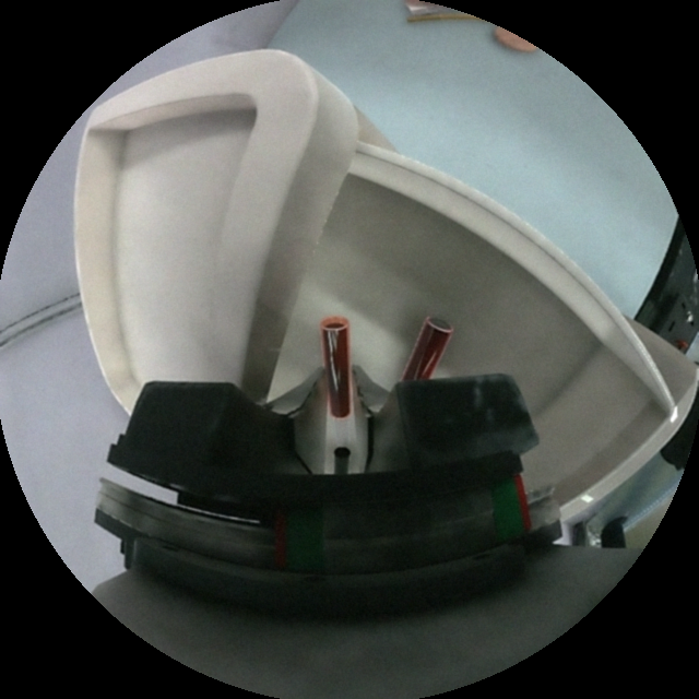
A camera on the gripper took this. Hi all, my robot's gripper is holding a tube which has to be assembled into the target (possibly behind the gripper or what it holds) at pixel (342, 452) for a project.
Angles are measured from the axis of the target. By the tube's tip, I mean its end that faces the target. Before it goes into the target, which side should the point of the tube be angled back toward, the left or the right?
It should be angled back toward the left.

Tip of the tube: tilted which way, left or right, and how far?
4° to the right

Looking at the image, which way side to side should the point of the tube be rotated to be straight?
Left

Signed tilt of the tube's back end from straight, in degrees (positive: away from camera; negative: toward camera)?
-8°

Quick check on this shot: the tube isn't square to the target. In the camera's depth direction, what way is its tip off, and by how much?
Away from the camera, 8°

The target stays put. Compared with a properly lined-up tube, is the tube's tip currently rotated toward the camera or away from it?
The tip is rotated 8° away from the camera.

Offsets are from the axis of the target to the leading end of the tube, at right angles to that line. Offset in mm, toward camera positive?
2.4 mm

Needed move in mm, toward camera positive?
-2.4 mm

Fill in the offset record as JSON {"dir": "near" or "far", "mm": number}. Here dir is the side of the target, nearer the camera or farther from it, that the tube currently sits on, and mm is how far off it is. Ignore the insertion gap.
{"dir": "near", "mm": 2.4}
